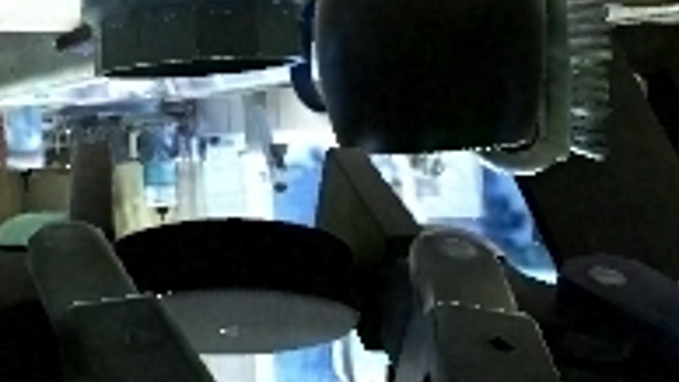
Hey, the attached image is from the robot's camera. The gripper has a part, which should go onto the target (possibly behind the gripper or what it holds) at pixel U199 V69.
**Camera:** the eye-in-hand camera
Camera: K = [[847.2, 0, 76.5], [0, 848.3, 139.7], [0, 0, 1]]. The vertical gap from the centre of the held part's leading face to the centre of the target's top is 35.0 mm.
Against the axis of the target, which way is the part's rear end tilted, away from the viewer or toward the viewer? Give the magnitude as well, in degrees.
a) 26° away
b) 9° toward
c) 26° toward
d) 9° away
c
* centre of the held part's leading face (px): (224, 261)
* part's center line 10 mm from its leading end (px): (226, 316)
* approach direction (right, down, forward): [-0.06, -1.00, 0.01]
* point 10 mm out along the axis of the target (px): (202, 123)
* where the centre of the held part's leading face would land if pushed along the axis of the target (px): (211, 66)
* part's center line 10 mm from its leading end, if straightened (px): (227, 316)
